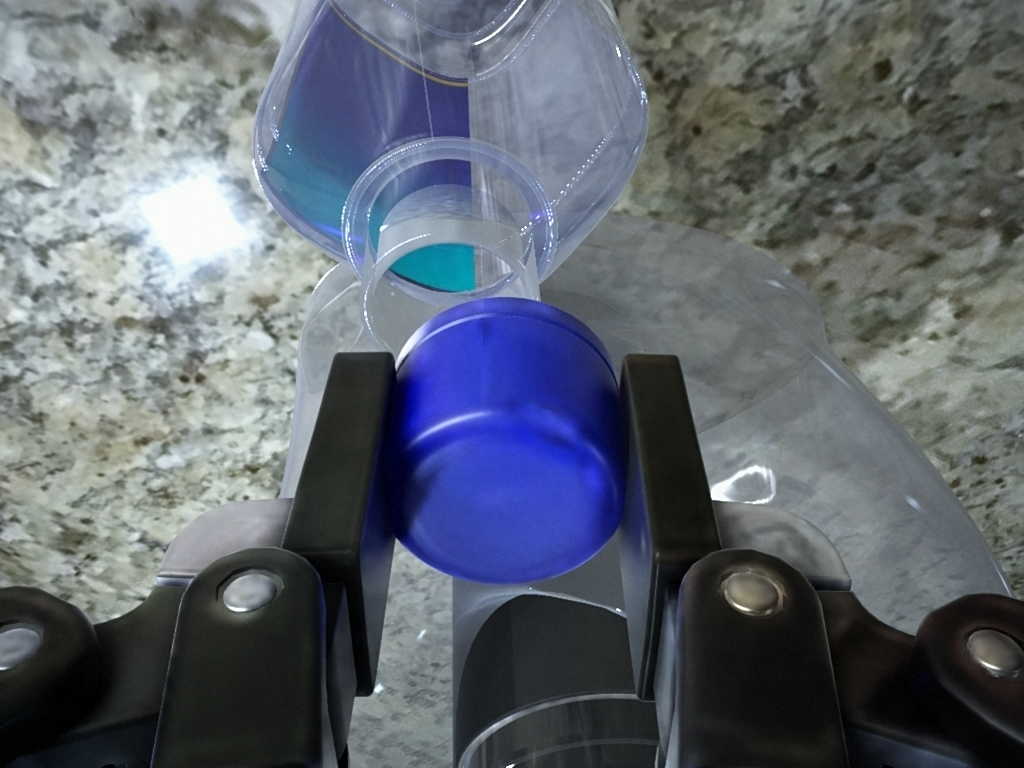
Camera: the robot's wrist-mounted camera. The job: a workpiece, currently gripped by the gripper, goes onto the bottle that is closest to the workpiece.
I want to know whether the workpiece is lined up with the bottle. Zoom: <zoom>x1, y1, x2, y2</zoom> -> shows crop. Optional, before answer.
<zoom>250, 250, 750, 750</zoom>
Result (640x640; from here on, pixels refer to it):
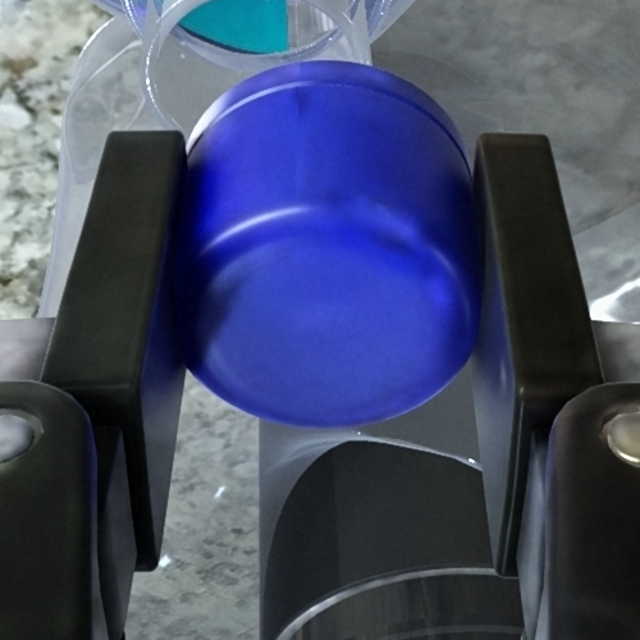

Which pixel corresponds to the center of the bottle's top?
(256, 76)

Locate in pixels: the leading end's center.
(326, 182)

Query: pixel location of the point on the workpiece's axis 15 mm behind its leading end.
(325, 274)

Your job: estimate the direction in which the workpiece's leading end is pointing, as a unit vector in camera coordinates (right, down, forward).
[0.00, -0.59, 0.81]

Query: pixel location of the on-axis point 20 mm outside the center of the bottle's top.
(256, 198)

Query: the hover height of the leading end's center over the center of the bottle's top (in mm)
9.5

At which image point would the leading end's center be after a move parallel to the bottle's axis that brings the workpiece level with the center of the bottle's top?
(322, 127)

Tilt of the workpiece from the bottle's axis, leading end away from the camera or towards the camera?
Away

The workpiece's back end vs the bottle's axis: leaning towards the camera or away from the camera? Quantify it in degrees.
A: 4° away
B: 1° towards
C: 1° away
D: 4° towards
D

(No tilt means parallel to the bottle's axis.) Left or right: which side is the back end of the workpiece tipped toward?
Left

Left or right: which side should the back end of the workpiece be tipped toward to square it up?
Right

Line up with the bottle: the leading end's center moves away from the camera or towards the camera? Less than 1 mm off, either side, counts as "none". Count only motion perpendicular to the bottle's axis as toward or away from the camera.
Towards

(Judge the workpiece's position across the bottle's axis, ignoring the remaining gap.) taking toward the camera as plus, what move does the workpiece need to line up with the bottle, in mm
+7.2 mm
